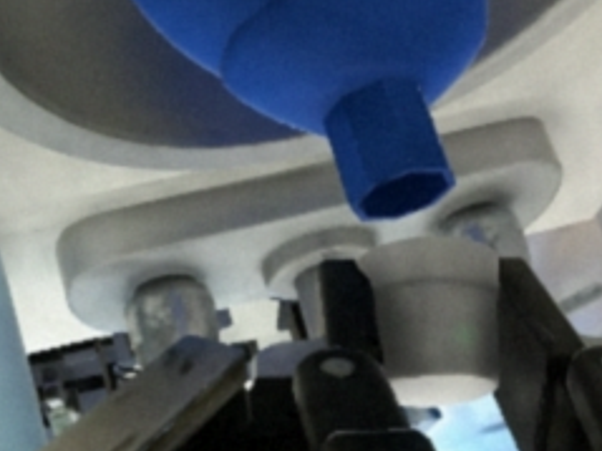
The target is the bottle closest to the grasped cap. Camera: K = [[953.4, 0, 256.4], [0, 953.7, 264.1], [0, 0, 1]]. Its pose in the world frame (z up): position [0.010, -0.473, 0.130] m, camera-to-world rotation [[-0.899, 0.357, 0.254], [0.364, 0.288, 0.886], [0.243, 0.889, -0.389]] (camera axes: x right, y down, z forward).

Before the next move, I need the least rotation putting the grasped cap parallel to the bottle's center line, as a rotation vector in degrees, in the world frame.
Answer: [-5, -13, 0]
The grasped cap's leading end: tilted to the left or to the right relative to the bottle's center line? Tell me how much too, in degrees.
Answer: 14 degrees right
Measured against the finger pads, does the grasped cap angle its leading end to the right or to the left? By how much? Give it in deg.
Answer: 1 degree right
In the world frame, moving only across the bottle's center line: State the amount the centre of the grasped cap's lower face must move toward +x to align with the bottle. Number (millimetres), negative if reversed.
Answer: -0.5
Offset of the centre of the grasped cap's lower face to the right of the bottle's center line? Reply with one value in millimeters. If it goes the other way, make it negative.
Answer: -0.6
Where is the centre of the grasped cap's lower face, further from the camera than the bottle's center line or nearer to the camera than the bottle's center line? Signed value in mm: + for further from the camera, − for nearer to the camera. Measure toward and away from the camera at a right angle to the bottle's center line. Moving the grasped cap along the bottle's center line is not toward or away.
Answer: -0.5
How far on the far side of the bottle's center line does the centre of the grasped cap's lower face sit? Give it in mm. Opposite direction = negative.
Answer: -0.5
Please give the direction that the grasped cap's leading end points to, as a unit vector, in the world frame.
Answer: [-0.23, 0.08, -0.97]
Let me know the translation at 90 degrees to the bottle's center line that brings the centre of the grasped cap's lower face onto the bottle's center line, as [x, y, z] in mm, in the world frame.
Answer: [-0.5, 0.5, 0.0]
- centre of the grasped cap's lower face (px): (424, 265)
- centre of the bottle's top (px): (403, 195)
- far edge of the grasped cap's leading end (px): (432, 291)
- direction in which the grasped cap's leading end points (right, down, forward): [0.00, -0.92, 0.39]
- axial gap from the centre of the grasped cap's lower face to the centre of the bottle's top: 14.2 mm
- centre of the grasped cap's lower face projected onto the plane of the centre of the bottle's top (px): (400, 195)
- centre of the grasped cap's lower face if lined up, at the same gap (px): (427, 265)
